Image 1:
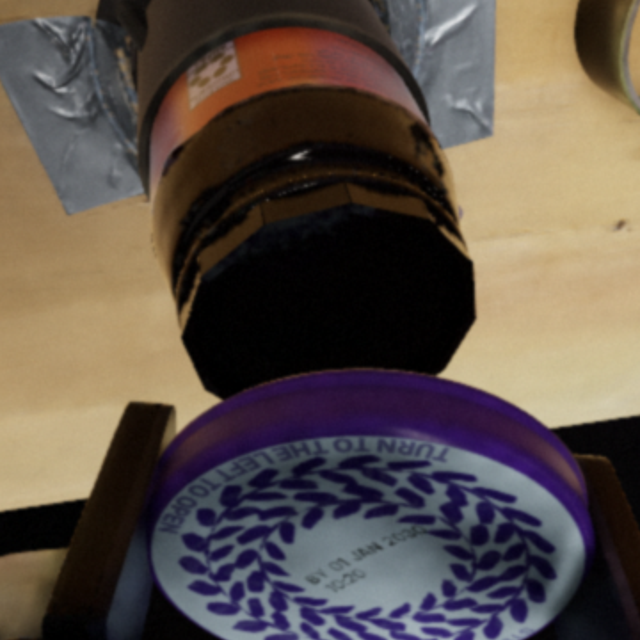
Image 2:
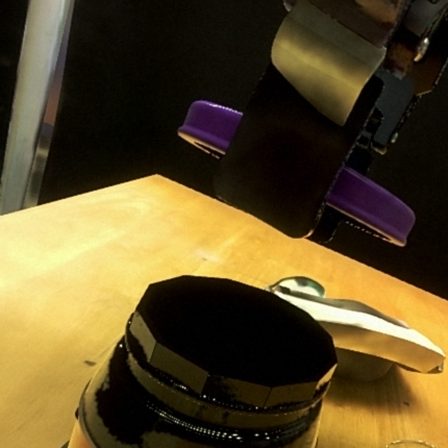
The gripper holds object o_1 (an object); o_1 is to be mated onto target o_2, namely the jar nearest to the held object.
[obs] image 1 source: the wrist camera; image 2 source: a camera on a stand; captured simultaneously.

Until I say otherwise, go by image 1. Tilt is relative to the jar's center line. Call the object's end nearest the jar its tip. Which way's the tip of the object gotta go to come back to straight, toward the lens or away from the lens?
Toward
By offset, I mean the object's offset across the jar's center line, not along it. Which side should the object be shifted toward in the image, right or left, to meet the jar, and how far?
Right, 3 mm
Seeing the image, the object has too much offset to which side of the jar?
The left
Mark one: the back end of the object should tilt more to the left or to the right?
right
